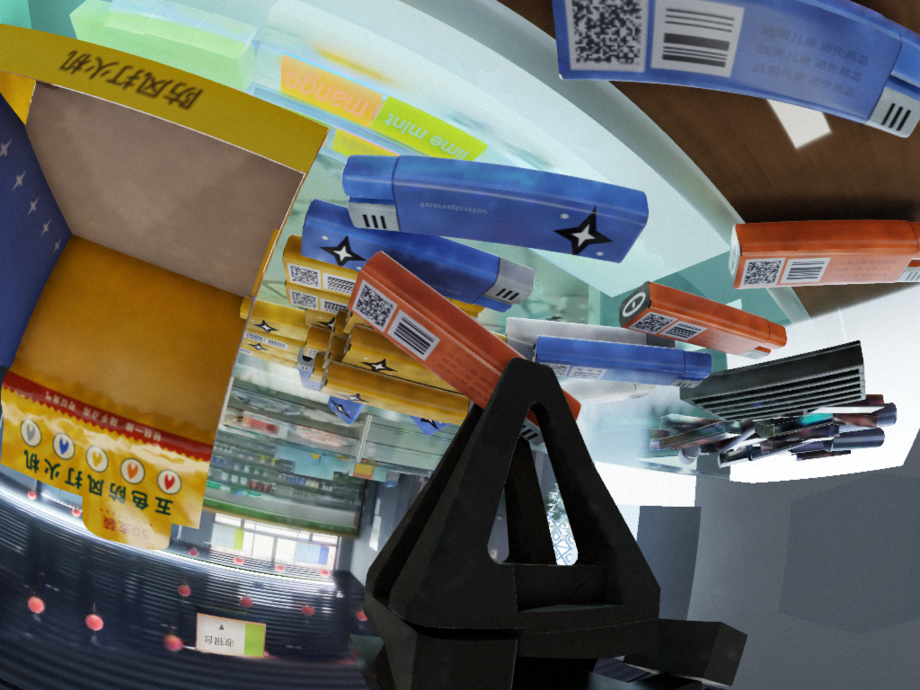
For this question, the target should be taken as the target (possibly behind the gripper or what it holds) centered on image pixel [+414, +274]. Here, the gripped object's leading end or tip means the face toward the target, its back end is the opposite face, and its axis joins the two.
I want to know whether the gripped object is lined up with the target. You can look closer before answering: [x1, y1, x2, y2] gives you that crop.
[220, 70, 740, 590]
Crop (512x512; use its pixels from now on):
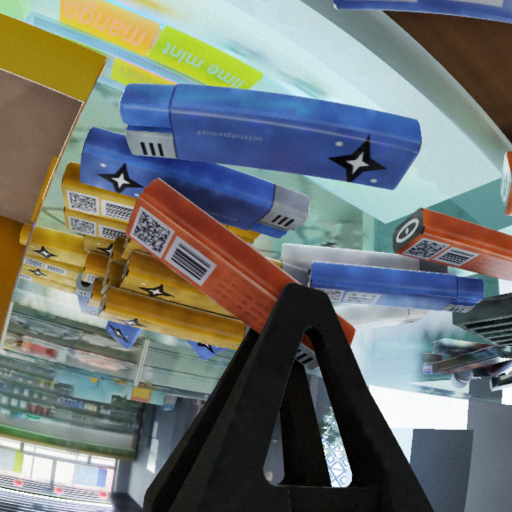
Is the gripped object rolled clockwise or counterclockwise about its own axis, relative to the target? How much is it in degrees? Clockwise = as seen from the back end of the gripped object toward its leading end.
Counterclockwise, 2 degrees
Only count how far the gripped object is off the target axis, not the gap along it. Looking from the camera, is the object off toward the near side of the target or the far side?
Far side
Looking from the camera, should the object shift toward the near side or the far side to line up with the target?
Near side
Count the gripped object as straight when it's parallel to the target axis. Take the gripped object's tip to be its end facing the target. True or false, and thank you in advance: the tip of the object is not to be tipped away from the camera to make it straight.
True
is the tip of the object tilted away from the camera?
yes
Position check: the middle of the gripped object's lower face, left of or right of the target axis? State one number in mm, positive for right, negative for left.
23.2
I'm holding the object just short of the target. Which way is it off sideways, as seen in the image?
Right.
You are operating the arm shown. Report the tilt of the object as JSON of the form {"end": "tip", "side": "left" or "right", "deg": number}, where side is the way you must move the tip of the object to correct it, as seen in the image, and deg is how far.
{"end": "tip", "side": "left", "deg": 21}
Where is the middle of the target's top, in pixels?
(191, 201)
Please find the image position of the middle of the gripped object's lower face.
(247, 268)
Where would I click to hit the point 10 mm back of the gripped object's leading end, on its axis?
(234, 288)
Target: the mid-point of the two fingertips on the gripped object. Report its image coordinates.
(288, 305)
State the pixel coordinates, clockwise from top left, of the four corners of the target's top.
(80, 150), (309, 222), (279, 243), (78, 184)
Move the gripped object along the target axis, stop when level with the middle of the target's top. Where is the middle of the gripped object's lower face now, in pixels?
(254, 214)
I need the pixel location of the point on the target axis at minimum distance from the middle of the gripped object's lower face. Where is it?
(179, 255)
